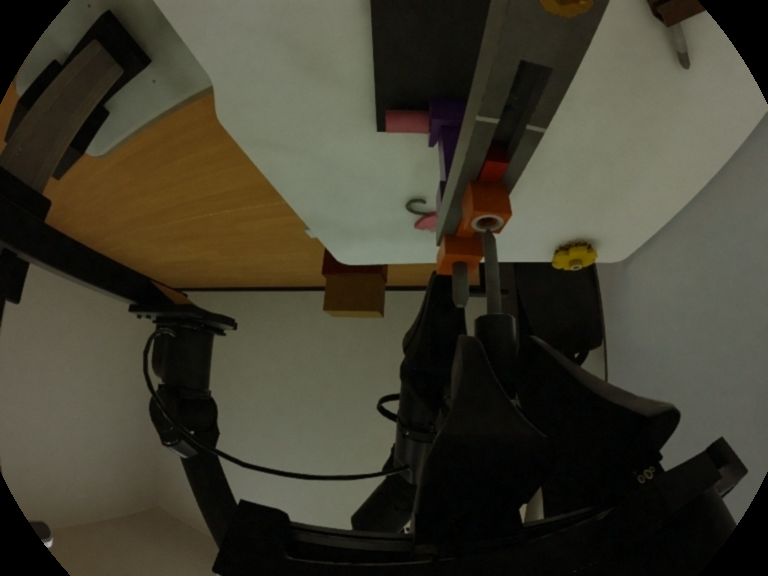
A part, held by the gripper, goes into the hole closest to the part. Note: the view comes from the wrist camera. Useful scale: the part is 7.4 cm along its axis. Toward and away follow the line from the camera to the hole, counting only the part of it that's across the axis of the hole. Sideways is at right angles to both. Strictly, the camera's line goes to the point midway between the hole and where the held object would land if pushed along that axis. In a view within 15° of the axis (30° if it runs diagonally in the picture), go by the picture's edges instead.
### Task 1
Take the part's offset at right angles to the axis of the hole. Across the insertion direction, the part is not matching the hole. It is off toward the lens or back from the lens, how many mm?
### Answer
Back from the lens, 2.1 mm.
